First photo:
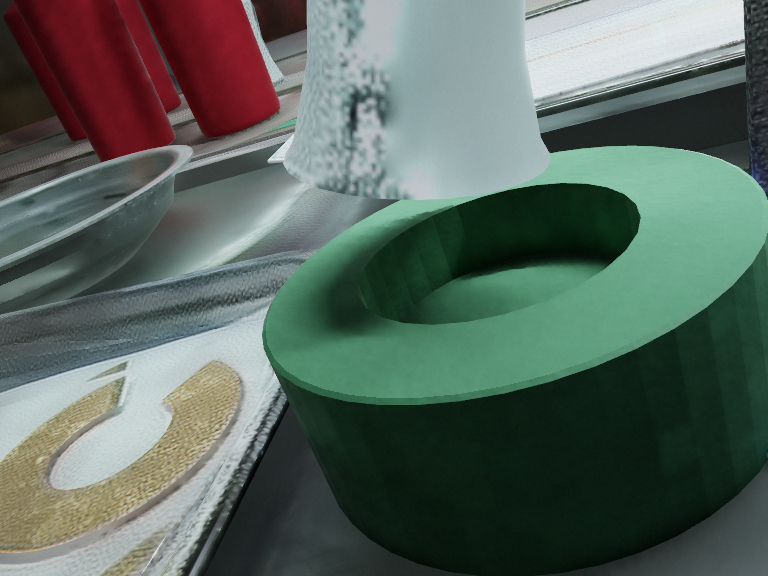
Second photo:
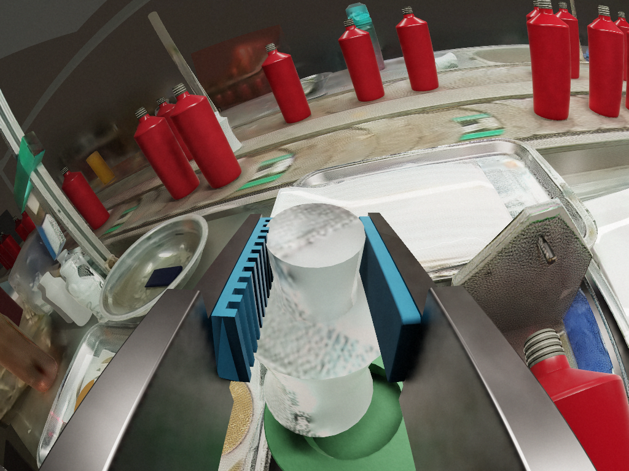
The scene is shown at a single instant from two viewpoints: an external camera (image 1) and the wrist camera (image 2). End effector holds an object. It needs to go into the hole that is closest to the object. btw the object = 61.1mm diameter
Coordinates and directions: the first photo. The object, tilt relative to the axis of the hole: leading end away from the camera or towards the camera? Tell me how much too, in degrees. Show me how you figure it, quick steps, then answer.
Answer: If it were straight, the object would be seen about 75° from end-on
It's seen about 73° from end-on
Its tail end leans 75 - 73 = 2° towards the camera, so its leading end points away from the camera
Answer: Away, 2°

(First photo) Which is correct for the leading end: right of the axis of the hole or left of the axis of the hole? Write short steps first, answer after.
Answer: Leading end at [415, 153], hole at [491, 245]
Gap along the axis ≈ 23.1 mm
Pushed straight in, it lands at [444, 241]
Its miss has a component of 43.6 px left
Scale that way ≈ 4.23 px/mm
Offset = 43.6 / 4.23 = 10.3 mm
Answer: Left

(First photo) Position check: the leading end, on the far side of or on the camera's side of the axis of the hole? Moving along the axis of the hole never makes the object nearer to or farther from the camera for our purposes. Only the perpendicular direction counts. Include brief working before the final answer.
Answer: The first photo: leading end at [415, 153], hole at [491, 245]
The second photo: leading end at [318, 385], hole at [348, 408]
Let g be the gap along the axis, d the offset away from the first photo's camera, and s the offset to the right in the first photo
s ≈ -10.3 mm
In the first photo it looks 25.4 mm out along the axis: 0.91 g + 0.4 d + 0.01 s = 25.4
In the second photo it looks 21.4 mm out along the axis: 0.33 g + 0.82 d - 0.48 s = 21.4
Solving: g = 23.3 mm, d = 10.7 mm
Answer: Far side
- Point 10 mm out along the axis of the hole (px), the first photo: [479, 206]
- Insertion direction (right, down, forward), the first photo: [0.32, 0.85, 0.41]
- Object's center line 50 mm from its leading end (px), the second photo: [317, 343]
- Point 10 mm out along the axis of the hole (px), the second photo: [345, 404]
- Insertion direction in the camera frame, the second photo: [0.32, 0.72, 0.61]
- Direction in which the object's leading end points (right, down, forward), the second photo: [0.02, 0.77, 0.64]
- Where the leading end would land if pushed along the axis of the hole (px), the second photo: [329, 396]

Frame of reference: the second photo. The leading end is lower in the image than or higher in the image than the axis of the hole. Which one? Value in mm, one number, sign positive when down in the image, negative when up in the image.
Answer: -9.5

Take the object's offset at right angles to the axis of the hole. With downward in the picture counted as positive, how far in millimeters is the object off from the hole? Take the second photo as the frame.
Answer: -9.5 mm
